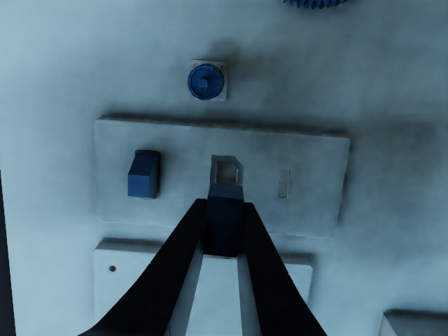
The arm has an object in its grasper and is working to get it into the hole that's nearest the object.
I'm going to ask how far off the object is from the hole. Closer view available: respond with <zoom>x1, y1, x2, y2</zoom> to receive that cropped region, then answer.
<zoom>160, 140, 270, 250</zoom>
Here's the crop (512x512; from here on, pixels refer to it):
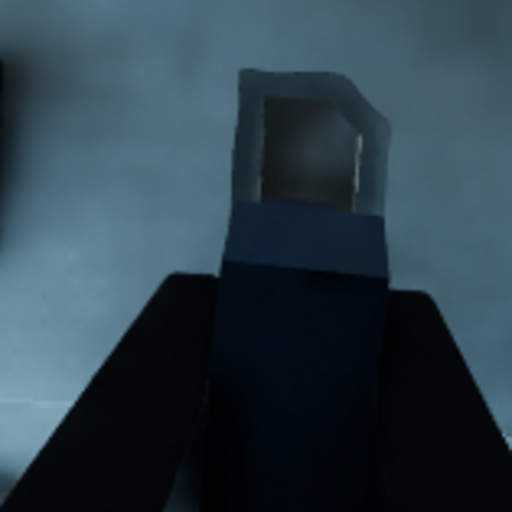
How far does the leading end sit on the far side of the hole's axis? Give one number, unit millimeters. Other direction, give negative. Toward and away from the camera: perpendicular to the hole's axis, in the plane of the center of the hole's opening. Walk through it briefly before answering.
Leading end at [299, 291], hole at [308, 187]
Gap along the axis ≈ 24.5 mm
Pushed straight in, it lands at [304, 205]
Its miss has a component of 17.4 px to the far side
Scale that way ≈ 9.47 px/mm
Offset = 17.4 / 9.47 = 1.8 mm
Answer: 1.8
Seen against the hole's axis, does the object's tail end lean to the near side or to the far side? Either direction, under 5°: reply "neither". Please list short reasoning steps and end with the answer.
Leading end at [299, 291]
20 mm back along its center line: [292, 373]
If it were straight, that would be at [293, 385]
The difference has a component of 12.1 px to the near side
At about 12.25 px/mm, that's 12.1 / 12.25 = 1.0 mm
Its tail end leans asin(1.0 / 20) = 3° that way, so its leading end points to the far side
Answer: neither
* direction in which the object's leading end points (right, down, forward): [0.03, -0.22, 0.98]
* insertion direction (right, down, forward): [0.02, -0.26, 0.96]
